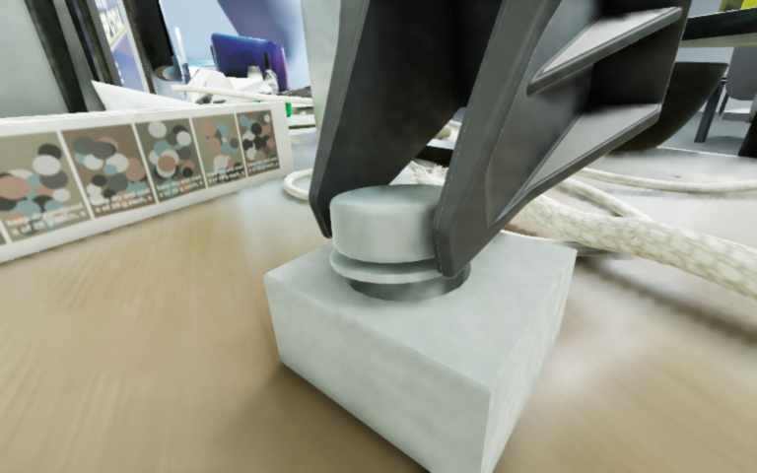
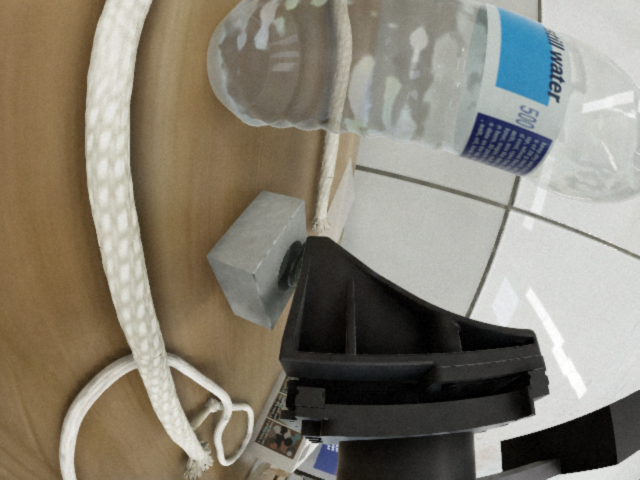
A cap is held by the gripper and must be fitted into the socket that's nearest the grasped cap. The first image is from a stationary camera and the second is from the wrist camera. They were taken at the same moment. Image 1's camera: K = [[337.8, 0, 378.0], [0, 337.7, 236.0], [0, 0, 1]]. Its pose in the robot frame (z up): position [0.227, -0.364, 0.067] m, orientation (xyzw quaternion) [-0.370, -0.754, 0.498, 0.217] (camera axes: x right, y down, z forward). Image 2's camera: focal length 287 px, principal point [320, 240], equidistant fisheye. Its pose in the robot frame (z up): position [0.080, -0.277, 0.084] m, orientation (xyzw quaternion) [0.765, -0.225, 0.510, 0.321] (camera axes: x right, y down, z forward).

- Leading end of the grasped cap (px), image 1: [398, 255]
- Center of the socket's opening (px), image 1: [406, 263]
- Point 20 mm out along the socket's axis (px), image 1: [405, 183]
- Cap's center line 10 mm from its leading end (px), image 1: [396, 212]
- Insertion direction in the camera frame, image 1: [0.04, 0.91, 0.41]
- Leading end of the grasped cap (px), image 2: [301, 261]
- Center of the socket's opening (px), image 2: [290, 266]
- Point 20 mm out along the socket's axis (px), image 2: [323, 276]
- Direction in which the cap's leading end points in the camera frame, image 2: [-0.89, -0.38, 0.26]
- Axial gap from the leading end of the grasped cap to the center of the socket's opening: 0.0046 m
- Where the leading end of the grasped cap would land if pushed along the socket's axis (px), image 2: [294, 259]
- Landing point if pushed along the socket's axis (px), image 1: [398, 273]
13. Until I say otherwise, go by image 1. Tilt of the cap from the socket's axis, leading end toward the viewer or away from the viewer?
Toward
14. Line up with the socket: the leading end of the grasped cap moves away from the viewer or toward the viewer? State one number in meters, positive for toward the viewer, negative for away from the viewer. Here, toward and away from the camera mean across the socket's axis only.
-0.0045
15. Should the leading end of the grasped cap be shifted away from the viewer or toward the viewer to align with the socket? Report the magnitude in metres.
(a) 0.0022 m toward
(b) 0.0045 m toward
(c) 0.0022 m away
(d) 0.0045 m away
d
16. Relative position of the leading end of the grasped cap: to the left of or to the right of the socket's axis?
Left
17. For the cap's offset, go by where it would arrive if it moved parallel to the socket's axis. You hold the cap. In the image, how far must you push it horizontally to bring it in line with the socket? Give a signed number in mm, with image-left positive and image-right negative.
-1.7 mm
